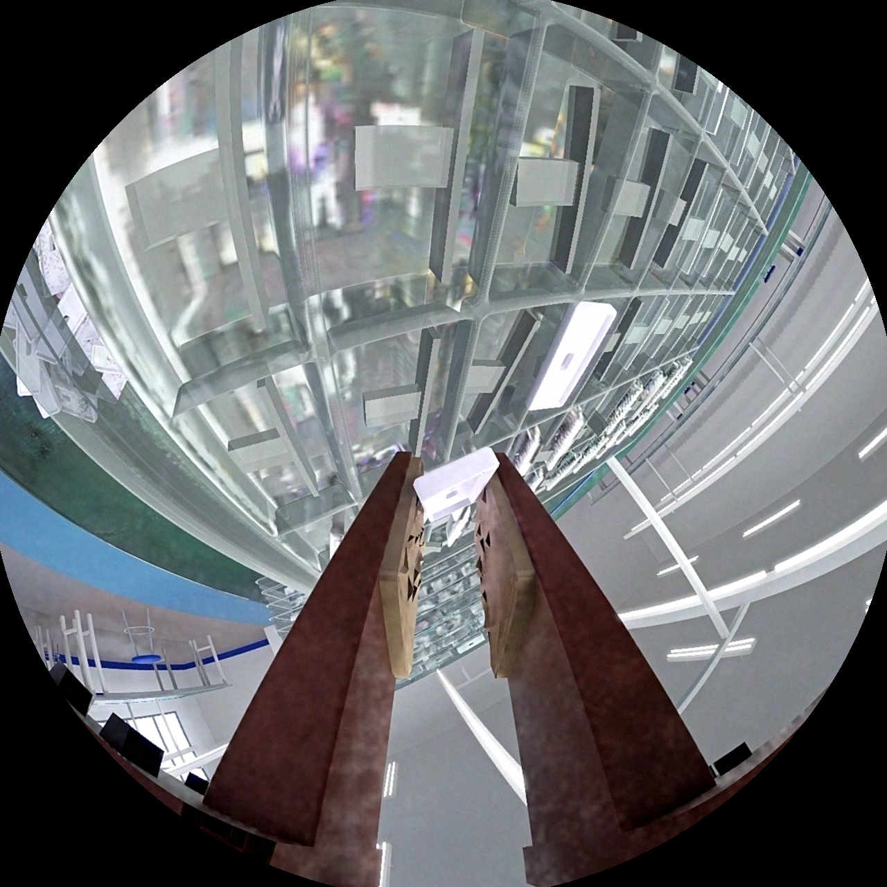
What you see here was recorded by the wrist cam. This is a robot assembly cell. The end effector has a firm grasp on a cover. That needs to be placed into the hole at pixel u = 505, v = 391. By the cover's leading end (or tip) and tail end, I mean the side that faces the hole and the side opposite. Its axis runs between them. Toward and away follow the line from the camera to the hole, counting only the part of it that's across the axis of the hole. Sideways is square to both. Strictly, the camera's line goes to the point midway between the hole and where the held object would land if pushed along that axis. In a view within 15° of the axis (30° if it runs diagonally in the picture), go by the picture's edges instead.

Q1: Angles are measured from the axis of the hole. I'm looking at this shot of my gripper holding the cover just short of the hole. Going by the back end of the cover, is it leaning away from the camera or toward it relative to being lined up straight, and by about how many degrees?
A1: Away from the camera, 9°

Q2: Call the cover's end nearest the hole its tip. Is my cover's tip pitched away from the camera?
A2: No.

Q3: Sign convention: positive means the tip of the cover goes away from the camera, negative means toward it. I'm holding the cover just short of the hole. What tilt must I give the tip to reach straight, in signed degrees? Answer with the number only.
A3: 9

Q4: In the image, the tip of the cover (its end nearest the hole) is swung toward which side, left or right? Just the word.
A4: right

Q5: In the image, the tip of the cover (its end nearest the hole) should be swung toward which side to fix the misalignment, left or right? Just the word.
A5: left

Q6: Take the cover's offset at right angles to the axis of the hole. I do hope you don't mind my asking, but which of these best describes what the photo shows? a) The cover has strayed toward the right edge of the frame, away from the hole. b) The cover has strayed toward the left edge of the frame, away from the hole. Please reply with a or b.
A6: b
